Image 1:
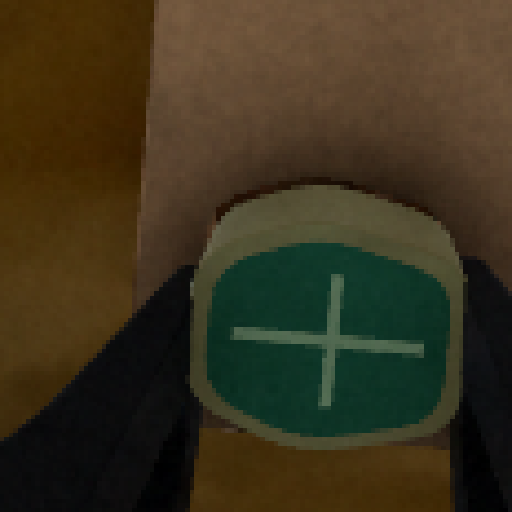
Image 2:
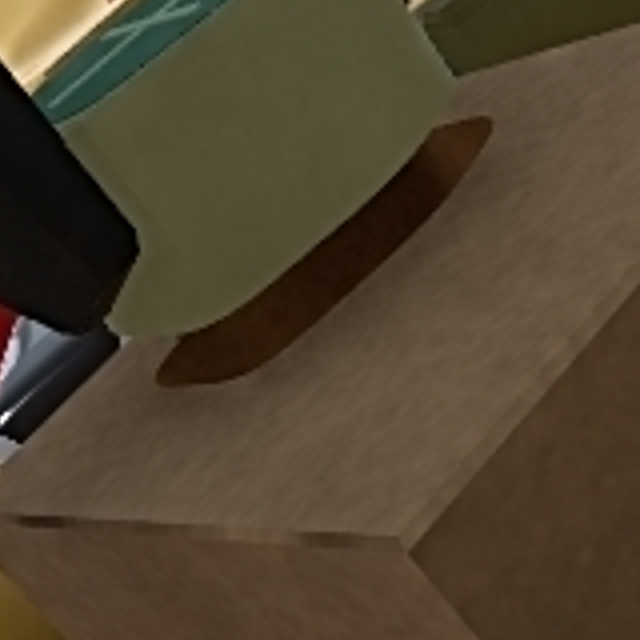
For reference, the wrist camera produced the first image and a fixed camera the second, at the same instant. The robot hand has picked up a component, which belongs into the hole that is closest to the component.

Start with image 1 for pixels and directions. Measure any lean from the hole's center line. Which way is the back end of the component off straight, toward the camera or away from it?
Toward the camera, by 3°.
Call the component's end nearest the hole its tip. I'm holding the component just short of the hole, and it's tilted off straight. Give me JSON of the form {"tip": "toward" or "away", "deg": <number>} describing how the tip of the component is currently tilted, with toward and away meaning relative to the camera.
{"tip": "away", "deg": 3}
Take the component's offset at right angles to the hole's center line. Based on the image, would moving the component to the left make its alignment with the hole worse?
No
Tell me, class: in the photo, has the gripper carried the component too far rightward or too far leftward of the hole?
It has carried it too far rightward.
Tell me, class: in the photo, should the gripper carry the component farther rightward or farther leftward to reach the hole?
It should carry it farther leftward.
